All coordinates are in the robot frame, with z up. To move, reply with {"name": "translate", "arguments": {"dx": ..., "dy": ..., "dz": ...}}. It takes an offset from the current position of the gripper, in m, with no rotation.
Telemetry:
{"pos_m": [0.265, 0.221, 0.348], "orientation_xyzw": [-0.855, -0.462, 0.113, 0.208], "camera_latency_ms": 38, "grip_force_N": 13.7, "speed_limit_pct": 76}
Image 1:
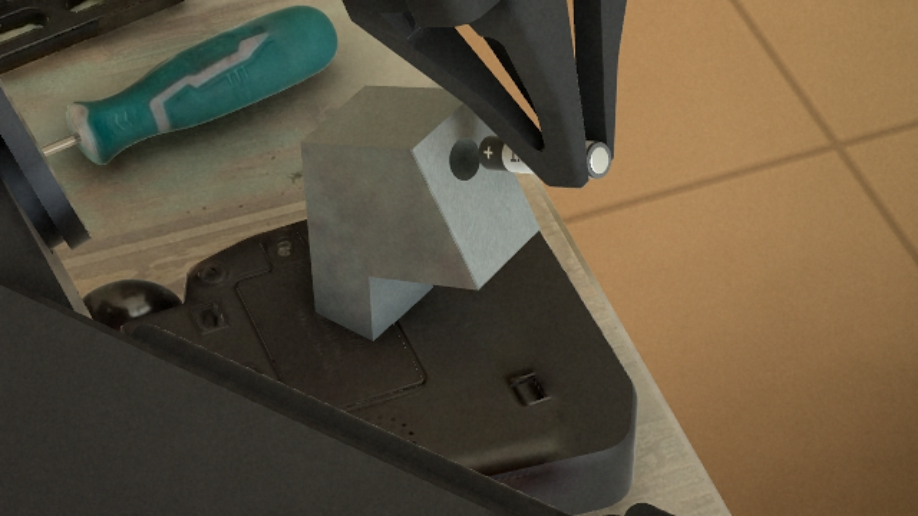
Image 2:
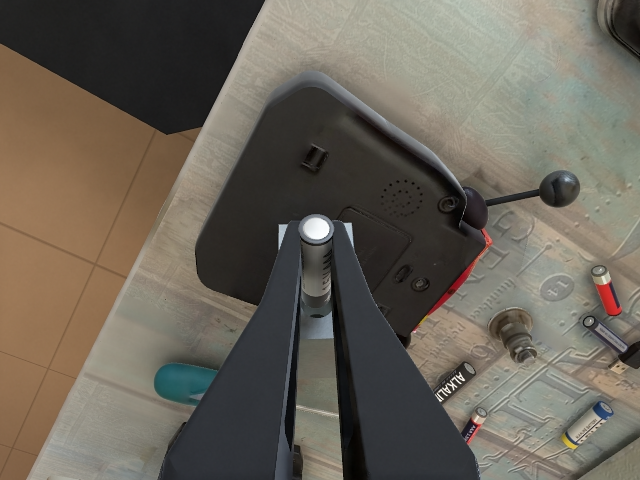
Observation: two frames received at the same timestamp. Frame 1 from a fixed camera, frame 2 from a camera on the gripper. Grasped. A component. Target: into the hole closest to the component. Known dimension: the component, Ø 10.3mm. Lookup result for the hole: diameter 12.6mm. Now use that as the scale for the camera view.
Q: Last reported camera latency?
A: 38 ms
